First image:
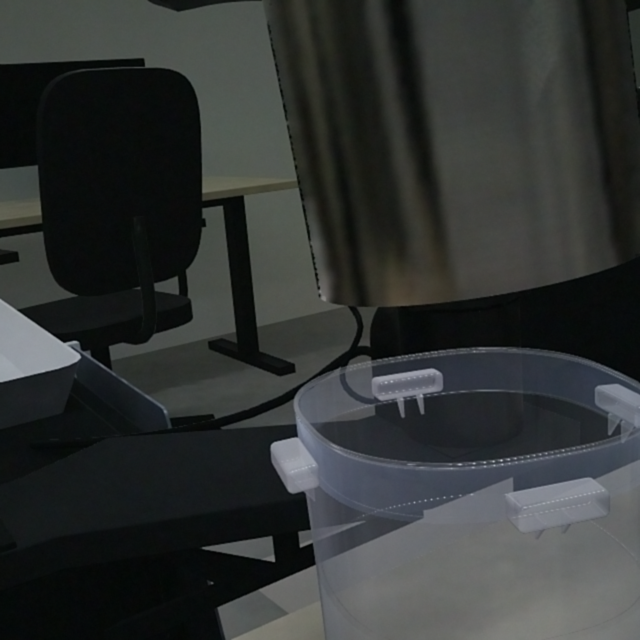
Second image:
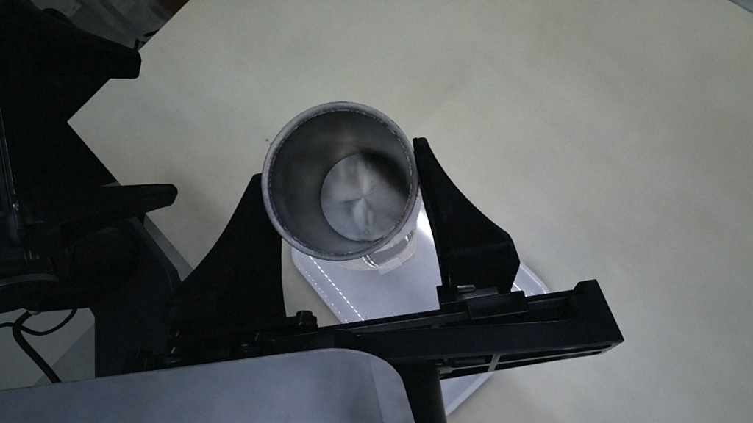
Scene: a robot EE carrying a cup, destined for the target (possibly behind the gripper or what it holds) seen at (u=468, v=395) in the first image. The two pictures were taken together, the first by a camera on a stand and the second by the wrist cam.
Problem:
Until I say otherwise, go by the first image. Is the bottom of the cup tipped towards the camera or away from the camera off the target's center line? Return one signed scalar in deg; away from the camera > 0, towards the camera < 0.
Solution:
-1

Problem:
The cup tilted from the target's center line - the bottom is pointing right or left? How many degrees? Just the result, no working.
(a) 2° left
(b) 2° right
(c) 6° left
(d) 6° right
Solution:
d

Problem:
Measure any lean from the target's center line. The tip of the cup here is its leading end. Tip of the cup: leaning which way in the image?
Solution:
Right

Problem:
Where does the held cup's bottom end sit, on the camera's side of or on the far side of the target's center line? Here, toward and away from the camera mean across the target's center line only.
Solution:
Camera's side
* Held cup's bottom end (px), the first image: [480, 263]
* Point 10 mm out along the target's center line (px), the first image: [466, 353]
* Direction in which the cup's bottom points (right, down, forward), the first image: [0.19, 0.96, 0.20]
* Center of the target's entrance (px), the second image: [362, 214]
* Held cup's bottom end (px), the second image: [367, 199]
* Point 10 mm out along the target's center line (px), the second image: [360, 212]
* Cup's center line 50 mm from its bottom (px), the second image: [351, 189]
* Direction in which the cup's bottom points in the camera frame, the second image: [0.14, 0.07, 0.99]
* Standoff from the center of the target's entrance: 0.0320 m
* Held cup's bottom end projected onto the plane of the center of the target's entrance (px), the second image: [374, 208]
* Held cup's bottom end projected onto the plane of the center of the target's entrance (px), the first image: [486, 408]
